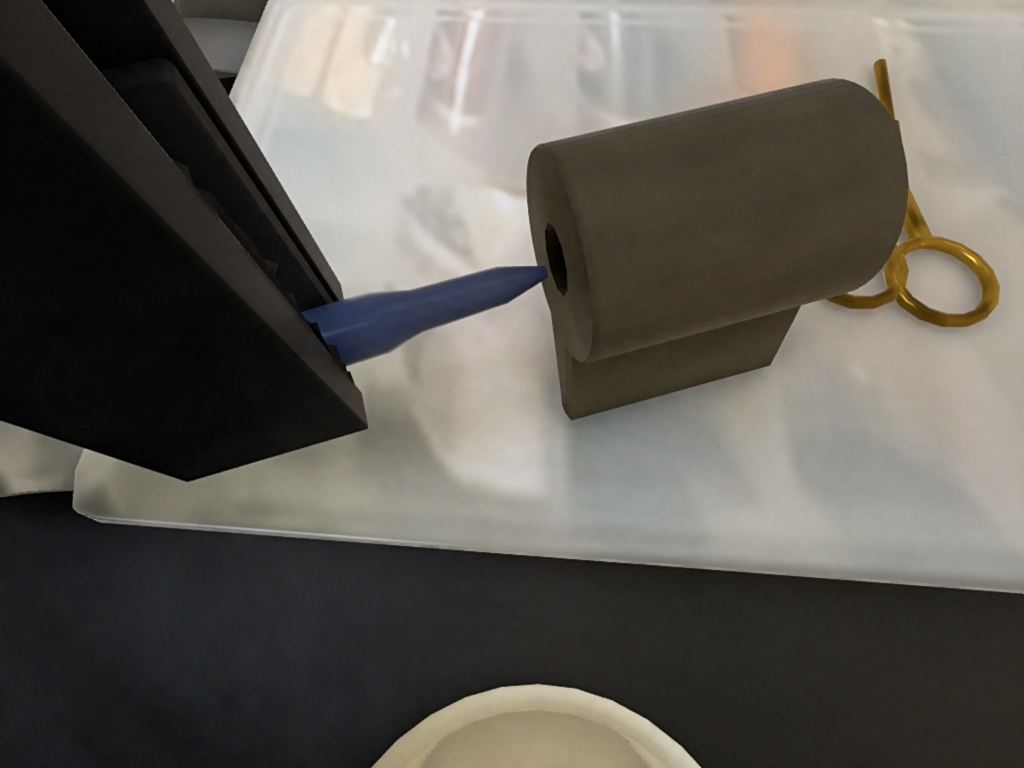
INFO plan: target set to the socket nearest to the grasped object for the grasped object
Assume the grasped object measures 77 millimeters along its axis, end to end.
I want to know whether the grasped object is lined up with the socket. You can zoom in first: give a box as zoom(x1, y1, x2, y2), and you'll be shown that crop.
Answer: zoom(270, 10, 670, 410)
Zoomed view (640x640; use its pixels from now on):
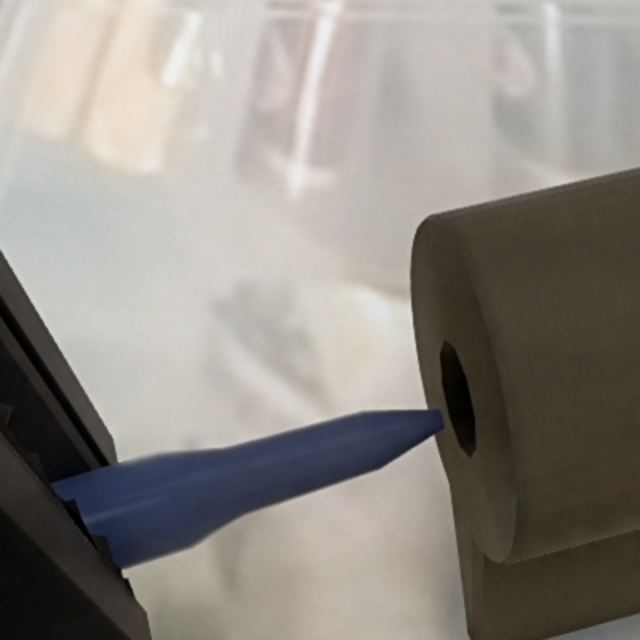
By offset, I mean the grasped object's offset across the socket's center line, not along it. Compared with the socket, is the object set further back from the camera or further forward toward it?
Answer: Further forward
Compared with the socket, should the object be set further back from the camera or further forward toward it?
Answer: Further back
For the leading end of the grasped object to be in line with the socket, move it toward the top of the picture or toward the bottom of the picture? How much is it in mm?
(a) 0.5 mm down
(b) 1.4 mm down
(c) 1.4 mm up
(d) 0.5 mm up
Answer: c
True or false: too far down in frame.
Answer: True
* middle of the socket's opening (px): (457, 399)
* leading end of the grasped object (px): (441, 418)
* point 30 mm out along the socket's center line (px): (175, 470)
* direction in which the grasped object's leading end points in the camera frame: [0.95, -0.30, 0.03]
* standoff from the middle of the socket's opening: 3.2 mm
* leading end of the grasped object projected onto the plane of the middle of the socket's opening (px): (472, 411)
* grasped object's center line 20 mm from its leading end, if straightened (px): (243, 468)
